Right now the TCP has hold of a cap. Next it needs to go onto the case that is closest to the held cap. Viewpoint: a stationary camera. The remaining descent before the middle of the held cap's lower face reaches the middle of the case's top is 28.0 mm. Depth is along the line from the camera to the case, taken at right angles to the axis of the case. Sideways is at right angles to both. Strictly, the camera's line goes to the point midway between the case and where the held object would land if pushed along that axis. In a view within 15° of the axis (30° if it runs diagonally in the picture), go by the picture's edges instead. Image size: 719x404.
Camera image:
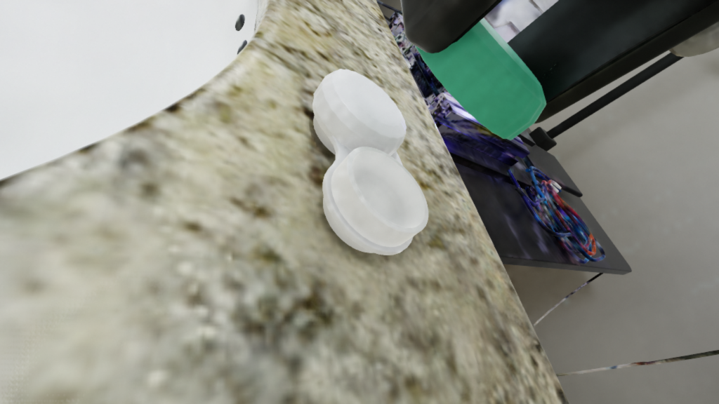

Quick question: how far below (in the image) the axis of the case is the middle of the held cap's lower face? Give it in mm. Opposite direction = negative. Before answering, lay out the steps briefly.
Leading end at (464, 83), case at (390, 186)
Gap along the axis ≈ 28.0 mm
Pushed straight on, it lands at (383, 163)
Its miss has a component of 22.1 px up in the image
Scale that way ≈ 3.79 px/mm
Offset = 22.1 / 3.79 = 5.8 mm
Answer: -5.8
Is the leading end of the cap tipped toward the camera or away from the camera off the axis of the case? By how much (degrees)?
0°
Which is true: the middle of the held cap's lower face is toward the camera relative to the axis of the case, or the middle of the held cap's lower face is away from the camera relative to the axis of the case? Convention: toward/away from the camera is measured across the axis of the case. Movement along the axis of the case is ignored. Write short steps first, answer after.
Leading end at (464, 83), case at (390, 186)
Gap along the axis ≈ 28.0 mm
Pushed straight on, it lands at (383, 163)
Its miss has a component of 11.2 px away from the camera
Scale that way ≈ 1.9 px/mm
Offset = 11.2 / 1.9 = 5.9 mm
Answer: Away
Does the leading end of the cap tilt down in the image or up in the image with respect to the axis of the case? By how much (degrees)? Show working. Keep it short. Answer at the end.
Leading end at (464, 83)
10 mm back along its center line: (503, 46)
If it were straight, that would be at (503, 45)
The difference has a component of 0.9 px down in the image
At about 4.99 px/mm, that's 0.9 / 4.99 = 0.2 mm
Its tail end leans asin(0.2 / 10) = 1° that way, so its leading end points up in the image
Answer: Up, 1°
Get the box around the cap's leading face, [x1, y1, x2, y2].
[410, 29, 512, 141]
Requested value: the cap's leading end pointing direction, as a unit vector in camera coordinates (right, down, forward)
[-0.60, 0.54, 0.59]
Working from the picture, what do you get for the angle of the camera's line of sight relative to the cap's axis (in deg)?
80°
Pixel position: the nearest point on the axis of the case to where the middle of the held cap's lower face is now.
(478, 108)
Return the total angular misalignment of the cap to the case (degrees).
1°
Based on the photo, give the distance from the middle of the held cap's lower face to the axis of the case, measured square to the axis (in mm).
8.3 mm
